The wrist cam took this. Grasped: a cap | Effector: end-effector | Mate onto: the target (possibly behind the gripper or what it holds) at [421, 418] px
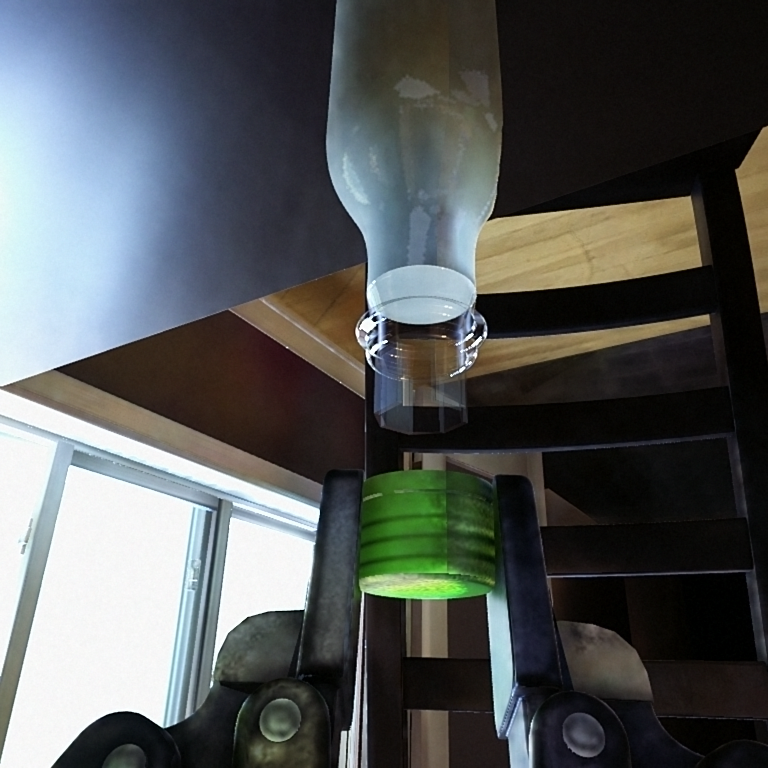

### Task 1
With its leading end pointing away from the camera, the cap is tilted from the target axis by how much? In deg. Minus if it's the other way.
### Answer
1
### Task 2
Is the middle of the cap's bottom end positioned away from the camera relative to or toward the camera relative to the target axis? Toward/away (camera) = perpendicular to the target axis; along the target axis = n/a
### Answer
Toward
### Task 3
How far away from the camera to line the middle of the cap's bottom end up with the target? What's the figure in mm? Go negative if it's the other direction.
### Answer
11.2
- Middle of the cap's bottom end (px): (424, 491)
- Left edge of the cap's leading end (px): (355, 490)
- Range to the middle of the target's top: 14.1 cm
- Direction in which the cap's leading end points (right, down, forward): [0.02, -0.90, 0.43]
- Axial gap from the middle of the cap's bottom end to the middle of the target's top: 19.0 mm
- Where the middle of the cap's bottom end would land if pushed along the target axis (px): (424, 397)
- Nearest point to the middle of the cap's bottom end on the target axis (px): (422, 506)
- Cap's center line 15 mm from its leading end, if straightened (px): (425, 574)
